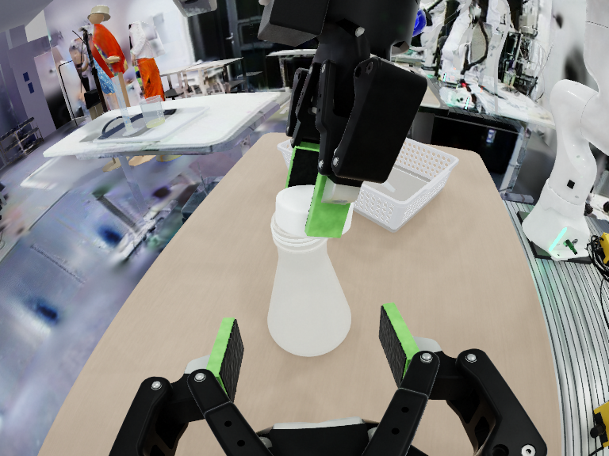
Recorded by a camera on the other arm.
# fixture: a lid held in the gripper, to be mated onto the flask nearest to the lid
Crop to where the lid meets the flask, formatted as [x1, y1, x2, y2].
[250, 160, 400, 310]
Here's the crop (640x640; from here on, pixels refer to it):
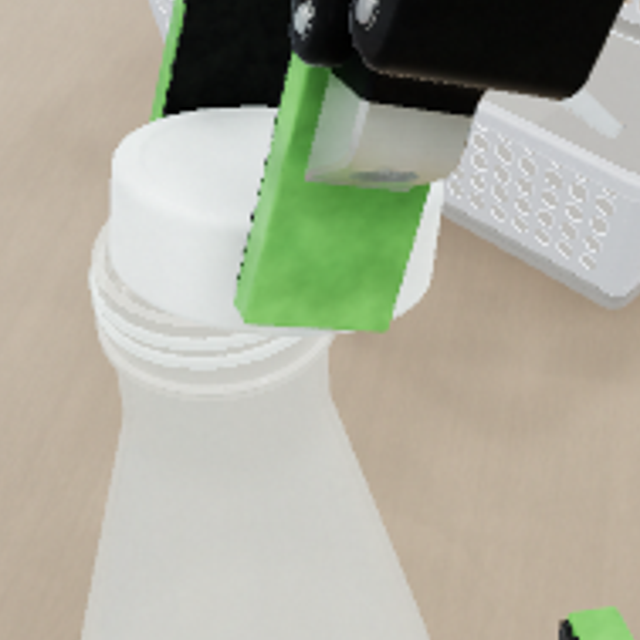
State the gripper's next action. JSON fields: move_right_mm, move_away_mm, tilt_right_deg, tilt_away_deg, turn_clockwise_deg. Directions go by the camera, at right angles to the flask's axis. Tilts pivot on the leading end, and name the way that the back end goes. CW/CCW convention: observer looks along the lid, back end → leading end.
{"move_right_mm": -10.2, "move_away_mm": 20.8, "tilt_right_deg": -8, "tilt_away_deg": -13, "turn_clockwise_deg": 0}
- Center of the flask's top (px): [212, 244]
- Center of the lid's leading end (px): [270, 259]
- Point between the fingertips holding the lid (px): [250, 246]
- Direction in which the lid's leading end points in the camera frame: [-0.06, 0.88, 0.47]
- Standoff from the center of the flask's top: 12.3 mm
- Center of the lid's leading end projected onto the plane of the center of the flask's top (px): [273, 313]
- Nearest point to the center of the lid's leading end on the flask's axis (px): [206, 192]
